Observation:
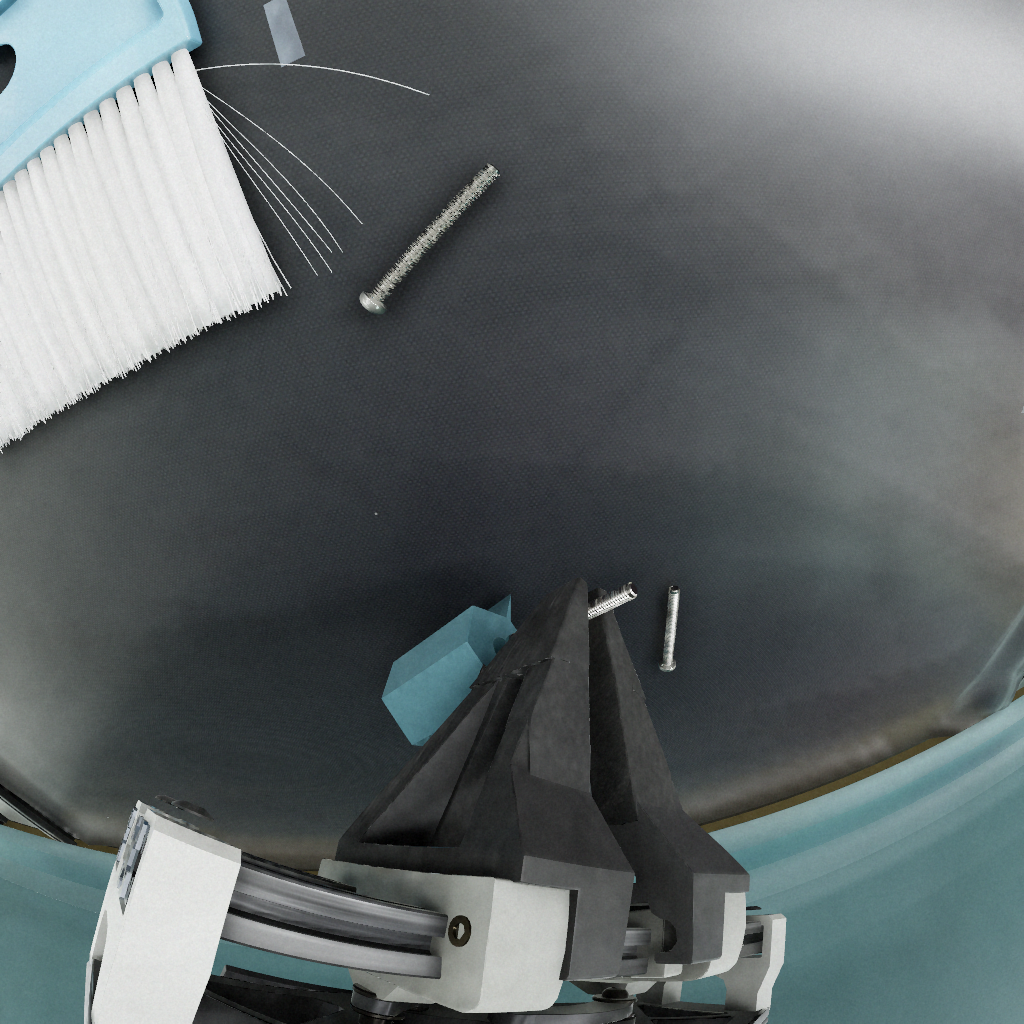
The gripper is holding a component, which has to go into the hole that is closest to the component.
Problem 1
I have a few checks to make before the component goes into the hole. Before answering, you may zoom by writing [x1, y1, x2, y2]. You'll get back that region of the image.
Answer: [450, 600, 550, 700]
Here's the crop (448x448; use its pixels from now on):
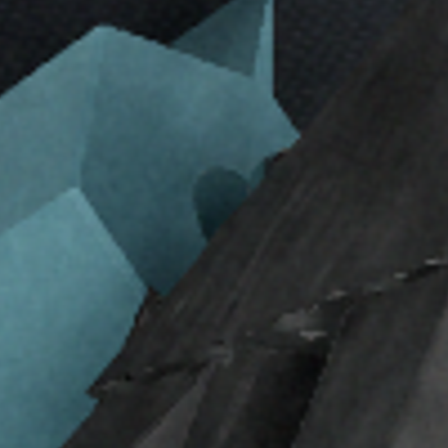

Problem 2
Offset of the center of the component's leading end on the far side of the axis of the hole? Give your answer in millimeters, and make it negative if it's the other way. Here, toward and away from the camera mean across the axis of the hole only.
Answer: -0.2

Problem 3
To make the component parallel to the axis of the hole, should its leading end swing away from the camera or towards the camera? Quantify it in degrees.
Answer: towards, 16 degrees

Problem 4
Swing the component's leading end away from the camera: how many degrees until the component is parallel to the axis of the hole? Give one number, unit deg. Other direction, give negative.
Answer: -16
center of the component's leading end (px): (277,213)
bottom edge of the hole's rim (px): (293,302)
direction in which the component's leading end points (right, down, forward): [-0.66, 0.47, 0.59]
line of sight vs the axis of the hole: 61 degrees
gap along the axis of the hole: 2.7 mm
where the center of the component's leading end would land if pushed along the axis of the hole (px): (246,233)
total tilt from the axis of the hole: 17 degrees
